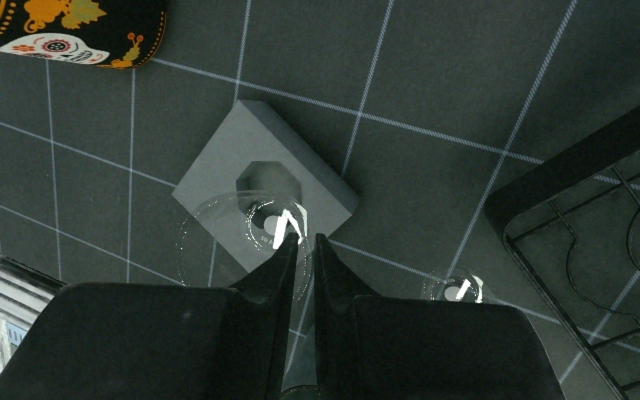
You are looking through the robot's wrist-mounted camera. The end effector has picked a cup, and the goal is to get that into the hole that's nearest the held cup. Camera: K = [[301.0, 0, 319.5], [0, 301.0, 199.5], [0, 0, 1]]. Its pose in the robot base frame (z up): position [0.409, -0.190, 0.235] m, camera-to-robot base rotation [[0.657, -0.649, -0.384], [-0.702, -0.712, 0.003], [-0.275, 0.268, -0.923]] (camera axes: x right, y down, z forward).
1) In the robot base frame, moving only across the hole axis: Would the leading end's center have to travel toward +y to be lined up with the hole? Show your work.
Move to the right ≈ -10.9 mm, along [0.68, -0.73, 0.00]
Move toward the bottom of the picture ≈ -15.4 mm, along [-0.73, -0.68, 0.00]
y: -10.9 × -0.73 + -15.4 × -0.68 = 18.4 mm
Answer: Yes

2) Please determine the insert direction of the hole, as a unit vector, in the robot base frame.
[0.00, 0.00, -1.00]

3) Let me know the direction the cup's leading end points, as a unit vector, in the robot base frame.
[-0.23, 0.06, -0.97]

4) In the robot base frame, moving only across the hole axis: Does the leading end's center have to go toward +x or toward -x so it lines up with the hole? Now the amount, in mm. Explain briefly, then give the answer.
Move to the right ≈ -10.9 mm, along [0.68, -0.73, 0.00]
Move toward the bottom of the picture ≈ -15.4 mm, along [-0.73, -0.68, 0.00]
x: -10.9 × 0.68 + -15.4 × -0.73 = 3.8 mm
Answer: +x, 3.8 mm

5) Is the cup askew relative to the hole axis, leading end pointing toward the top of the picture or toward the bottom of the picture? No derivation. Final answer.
Down

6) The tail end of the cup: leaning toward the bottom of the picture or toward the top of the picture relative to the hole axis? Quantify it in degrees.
Up, 7 degrees

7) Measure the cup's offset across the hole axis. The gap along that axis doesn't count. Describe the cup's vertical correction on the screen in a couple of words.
Move it up

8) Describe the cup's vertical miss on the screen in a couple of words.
Too far down

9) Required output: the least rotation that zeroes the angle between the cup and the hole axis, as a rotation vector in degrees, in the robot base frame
[-4, -13, 0]

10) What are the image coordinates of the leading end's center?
(276,223)

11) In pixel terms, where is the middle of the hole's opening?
(268,196)

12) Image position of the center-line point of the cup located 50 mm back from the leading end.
(255,245)

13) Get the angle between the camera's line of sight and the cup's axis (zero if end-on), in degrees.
18 degrees

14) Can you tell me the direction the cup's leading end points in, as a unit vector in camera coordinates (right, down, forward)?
[0.07, -0.16, 0.98]

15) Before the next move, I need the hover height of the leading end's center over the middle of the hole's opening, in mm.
12.0 mm

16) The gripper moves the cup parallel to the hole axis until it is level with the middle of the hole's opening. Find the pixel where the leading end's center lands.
(282,217)
